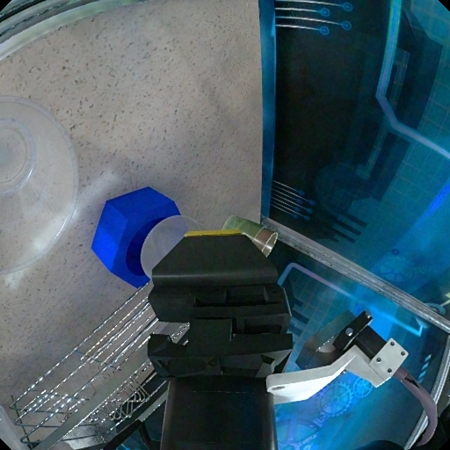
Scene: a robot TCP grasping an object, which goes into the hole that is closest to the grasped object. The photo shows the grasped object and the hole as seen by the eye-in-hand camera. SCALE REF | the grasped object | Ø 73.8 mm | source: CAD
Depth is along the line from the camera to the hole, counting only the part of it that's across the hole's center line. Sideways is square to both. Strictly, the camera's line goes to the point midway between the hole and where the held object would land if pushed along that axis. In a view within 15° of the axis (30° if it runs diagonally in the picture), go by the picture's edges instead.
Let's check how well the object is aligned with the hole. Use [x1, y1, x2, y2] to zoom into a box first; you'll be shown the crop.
[80, 170, 230, 320]
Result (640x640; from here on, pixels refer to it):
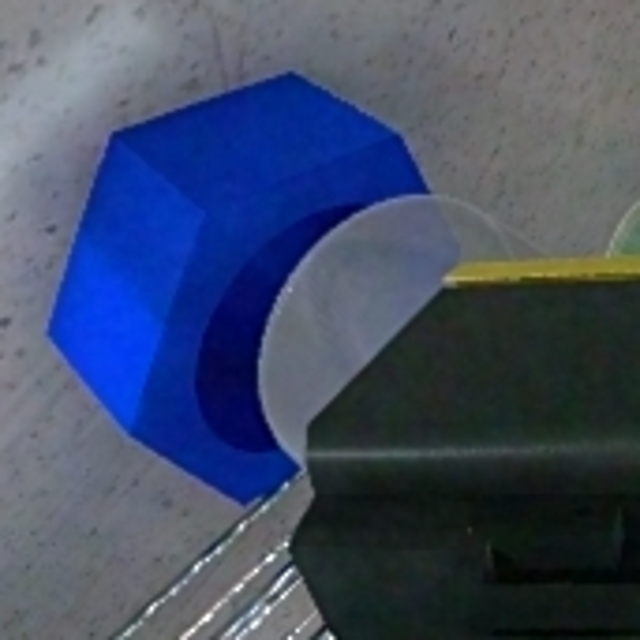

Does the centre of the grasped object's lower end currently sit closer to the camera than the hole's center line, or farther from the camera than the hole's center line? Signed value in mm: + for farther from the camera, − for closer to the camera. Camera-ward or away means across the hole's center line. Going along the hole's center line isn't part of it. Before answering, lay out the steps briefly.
Leading end at (399, 343), hole at (314, 334)
Gap along the axis ≈ 31.9 mm
Pushed straight in, it lands at (315, 279)
Its miss has a component of 32.3 px closer to the camera
Scale that way ≈ 2.36 px/mm
Offset = 32.3 / 2.36 = 13.7 mm
So: -13.7

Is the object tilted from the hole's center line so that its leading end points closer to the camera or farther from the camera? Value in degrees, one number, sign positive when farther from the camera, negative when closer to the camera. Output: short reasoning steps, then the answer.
If it were straight, the object would be seen about 58° from end-on
It's seen about 43° from end-on
Its rear end leans 58 - 43 = 15° closer to the camera, so its leading end points farther from the camera
So: +15

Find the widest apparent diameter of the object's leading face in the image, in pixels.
311 px

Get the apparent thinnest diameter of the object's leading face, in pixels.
231 px

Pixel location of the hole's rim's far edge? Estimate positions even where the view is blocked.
(375, 379)

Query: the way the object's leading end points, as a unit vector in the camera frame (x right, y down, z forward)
[-0.70, -0.33, 0.63]
